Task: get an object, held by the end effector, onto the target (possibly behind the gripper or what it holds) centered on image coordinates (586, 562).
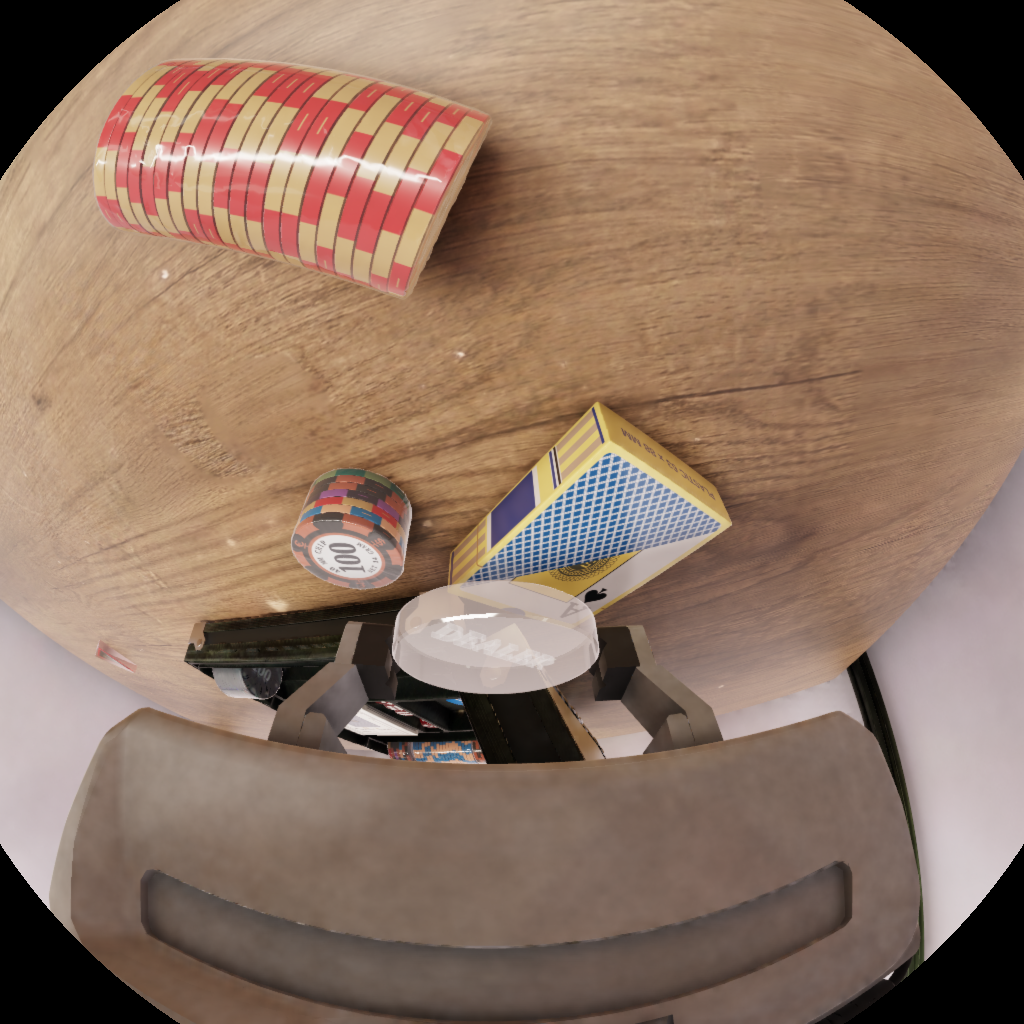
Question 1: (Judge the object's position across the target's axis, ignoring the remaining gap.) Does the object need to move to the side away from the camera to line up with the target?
Yes
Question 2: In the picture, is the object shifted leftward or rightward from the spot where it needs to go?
It's shifted leftward.
